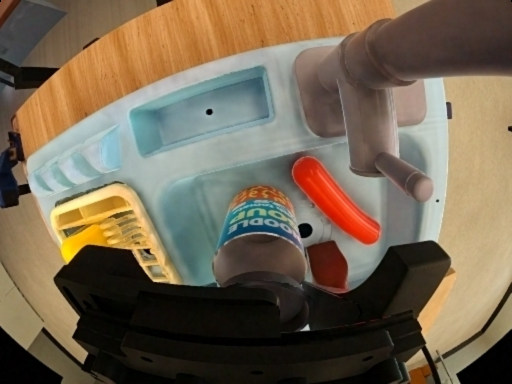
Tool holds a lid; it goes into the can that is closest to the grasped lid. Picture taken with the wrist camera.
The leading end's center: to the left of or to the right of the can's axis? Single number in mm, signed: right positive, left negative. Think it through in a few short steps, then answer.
Leading end at (260, 303), can at (259, 272)
Gap along the axis ≈ 12.1 mm
Pushed straight in, it lands at (260, 290)
Its miss has a component of 1.2 px right
Scale that way ≈ 1.5 px/mm
Offset = 1.2 / 1.5 = 0.8 mm
=> 0.8
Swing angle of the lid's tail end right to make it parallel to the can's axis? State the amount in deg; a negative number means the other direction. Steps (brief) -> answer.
Leading end at (260, 303)
10 mm back along its center line: (260, 315)
If it were straight, that would be at (260, 315)
The difference has a component of 0.4 px right
At about 1.62 px/mm, that's 0.4 / 1.62 = 0.2 mm
Its tail end leans asin(0.2 / 10) = 1° that way, so its leading end points left
=> -1
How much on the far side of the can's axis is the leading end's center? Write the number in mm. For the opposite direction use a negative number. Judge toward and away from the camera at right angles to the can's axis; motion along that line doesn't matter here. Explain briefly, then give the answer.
Leading end at (260, 303), can at (259, 272)
Gap along the axis ≈ 12.1 mm
Pushed straight in, it lands at (260, 290)
Its miss has a component of 17.9 px to the far side
Scale that way ≈ 1.04 px/mm
Offset = 17.9 / 1.04 = 17.2 mm
=> 17.2
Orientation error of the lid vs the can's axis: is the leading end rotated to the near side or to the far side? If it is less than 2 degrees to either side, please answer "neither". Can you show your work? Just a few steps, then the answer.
If it were straight, the lid would be seen about 50° from end-on
It's seen about 51° from end-on
Its tail end leans 51 - 50 = 1° to the far side, so its leading end points to the near side
=> neither
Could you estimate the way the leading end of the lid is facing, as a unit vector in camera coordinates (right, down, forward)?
[0.00, -0.37, 0.93]
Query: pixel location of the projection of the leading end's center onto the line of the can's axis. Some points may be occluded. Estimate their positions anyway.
(259, 285)
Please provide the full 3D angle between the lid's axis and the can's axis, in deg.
2 degrees
